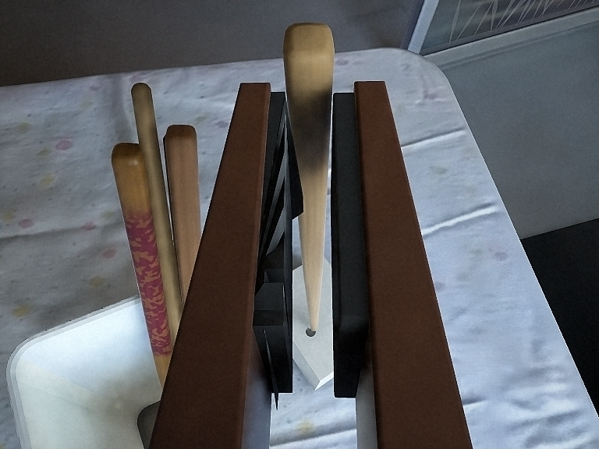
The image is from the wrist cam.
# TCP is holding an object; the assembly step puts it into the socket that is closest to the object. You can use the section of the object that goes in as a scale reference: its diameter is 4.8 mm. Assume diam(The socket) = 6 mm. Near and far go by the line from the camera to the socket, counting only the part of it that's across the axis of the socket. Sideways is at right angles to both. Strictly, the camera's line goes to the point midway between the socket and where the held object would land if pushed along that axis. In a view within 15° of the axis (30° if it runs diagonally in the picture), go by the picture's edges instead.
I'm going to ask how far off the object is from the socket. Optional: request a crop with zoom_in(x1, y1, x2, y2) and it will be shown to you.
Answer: zoom_in(270, 290, 370, 390)
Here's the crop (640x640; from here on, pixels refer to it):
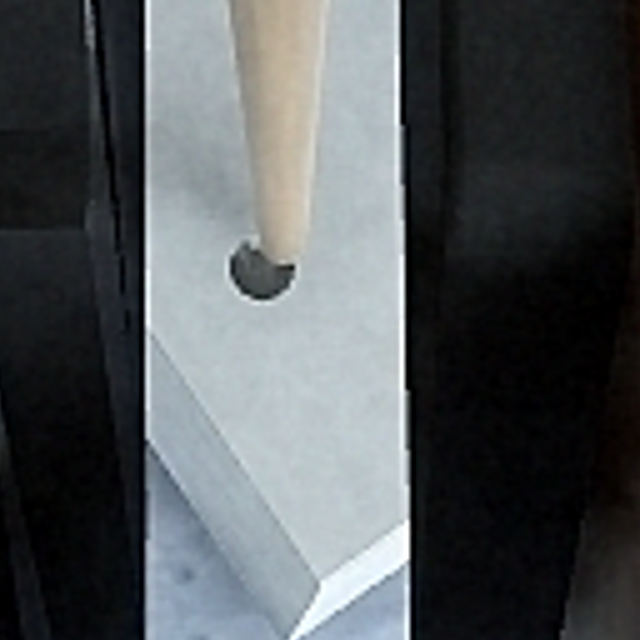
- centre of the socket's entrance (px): (262, 268)
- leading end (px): (283, 241)
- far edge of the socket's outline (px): (273, 237)
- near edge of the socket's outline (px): (251, 298)
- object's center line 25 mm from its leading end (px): (282, 195)
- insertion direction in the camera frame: [-0.07, 0.44, 0.89]
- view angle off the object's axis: 9°
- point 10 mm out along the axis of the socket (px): (272, 239)
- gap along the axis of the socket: 3.3 mm
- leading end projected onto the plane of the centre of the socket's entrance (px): (279, 251)
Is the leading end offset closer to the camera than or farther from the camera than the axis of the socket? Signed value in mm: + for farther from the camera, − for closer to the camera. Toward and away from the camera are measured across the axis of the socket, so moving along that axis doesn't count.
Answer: 2.1
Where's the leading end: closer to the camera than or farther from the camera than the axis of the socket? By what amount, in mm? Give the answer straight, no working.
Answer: 2.1 mm farther
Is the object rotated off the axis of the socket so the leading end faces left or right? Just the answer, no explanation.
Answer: right
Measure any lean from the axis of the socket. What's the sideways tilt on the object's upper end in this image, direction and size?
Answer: Left, 3°
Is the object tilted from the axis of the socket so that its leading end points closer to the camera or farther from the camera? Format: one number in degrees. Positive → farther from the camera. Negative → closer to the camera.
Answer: 8
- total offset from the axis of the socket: 2.3 mm
